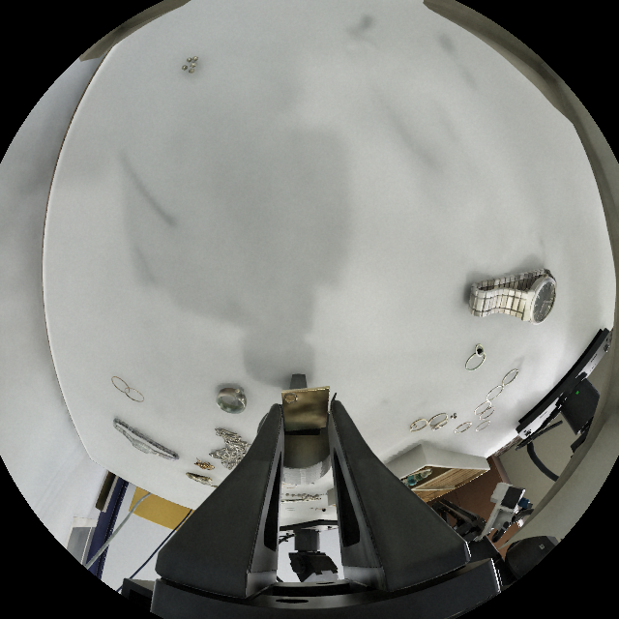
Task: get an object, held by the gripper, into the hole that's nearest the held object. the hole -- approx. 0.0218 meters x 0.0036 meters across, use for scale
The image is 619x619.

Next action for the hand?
Swing the object's rear end 3 deg right, pivoting on its leading end. Turn it 6 deg clockwise, as seen from its rear end. Move the object 4.0 mm left and 0.9 mm toward the camera. Then push it straight in.
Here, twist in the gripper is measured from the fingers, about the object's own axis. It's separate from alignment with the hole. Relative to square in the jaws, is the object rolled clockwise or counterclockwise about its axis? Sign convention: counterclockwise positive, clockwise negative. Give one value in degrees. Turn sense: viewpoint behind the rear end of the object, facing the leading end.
6
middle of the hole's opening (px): (297, 432)
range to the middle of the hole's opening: 11.7 cm
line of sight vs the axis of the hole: 31 deg
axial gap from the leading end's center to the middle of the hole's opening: 1.6 mm
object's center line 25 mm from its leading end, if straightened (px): (306, 396)
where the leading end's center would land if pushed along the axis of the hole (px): (306, 430)
